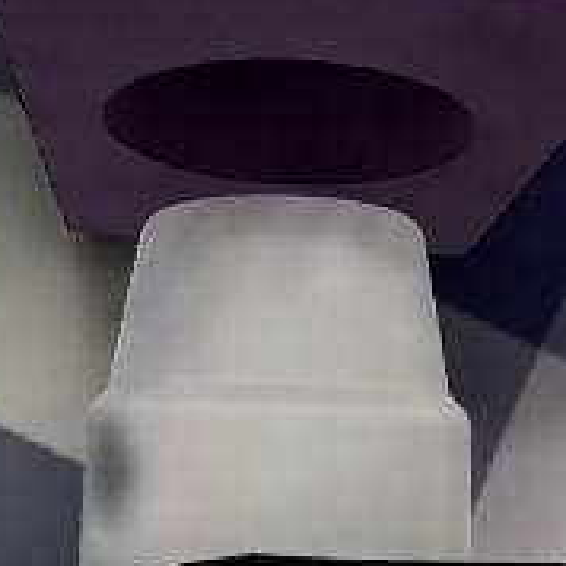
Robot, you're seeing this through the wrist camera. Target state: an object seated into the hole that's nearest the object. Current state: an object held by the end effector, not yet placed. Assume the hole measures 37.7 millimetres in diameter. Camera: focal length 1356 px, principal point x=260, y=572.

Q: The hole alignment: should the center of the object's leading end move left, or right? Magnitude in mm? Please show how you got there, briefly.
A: Leading end at x=283, y=214, hole at x=289, y=130
Gap along the axis ≈ 7.7 mm
Pushed straight in, it lands at x=286, y=139
Its miss has a component of 2.3 px left
Scale that way ≈ 9.81 px/mm
Offset = 2.3 / 9.81 = 0.2 mm
Answer: 0.2 mm right

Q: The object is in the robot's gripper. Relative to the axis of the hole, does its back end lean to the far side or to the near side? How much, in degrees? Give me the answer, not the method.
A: 5° to the far side

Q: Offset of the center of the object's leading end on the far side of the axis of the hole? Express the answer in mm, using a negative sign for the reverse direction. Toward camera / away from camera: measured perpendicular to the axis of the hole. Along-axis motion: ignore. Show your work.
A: Leading end at x=283, y=214, hole at x=289, y=130
Gap along the axis ≈ 7.7 mm
Pushed straight in, it lands at x=286, y=139
Its miss has a component of 8.9 px to the far side
Scale that way ≈ 3.23 px/mm
Offset = 8.9 / 3.23 = 2.8 mm
Answer: +2.8

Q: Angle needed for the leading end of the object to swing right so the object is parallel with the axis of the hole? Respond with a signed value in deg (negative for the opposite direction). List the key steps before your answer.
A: Leading end at x=283, y=214
30 mm back along its center line: x=275, y=506
If it were straight, that would be at x=269, y=505
The difference has a component of 6.3 px right
At about 9.64 px/mm, that's 6.3 / 9.64 = 0.7 mm
Its back end leans asin(0.7 / 30) = 1° that way, so its leading end points left
Answer: +1
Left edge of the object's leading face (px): x=146, y=211
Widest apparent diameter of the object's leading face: 273 px
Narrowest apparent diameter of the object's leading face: 48 px
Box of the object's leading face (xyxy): [146, 188, 419, 236]
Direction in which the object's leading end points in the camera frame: [0.02, -1.00, -0.09]
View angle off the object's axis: 80°
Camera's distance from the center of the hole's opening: 14.4 cm
